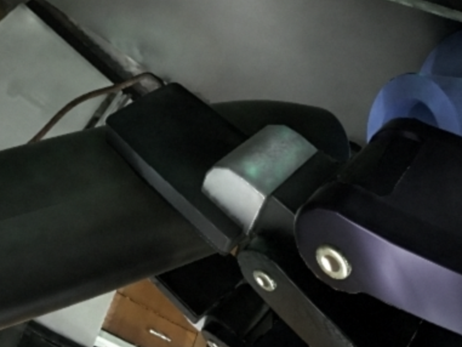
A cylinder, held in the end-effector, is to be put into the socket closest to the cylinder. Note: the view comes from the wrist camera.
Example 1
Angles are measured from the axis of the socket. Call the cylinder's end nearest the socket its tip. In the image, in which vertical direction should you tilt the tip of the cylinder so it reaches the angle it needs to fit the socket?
Down
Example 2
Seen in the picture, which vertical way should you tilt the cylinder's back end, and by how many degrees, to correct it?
Up, 9°
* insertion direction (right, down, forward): [0.89, -0.09, 0.45]
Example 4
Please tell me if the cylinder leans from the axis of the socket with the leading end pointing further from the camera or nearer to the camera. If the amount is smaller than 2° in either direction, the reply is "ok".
further
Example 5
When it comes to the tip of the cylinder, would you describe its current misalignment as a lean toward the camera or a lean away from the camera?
Away
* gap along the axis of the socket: 37.9 mm
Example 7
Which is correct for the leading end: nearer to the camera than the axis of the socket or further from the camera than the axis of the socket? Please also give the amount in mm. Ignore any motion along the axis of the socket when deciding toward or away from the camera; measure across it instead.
further, 0.4 mm
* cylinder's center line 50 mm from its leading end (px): (181,185)
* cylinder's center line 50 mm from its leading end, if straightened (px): (170,156)
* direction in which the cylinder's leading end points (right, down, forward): [0.80, -0.25, 0.54]
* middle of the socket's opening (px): (408,140)
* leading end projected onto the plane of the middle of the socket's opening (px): (407,139)
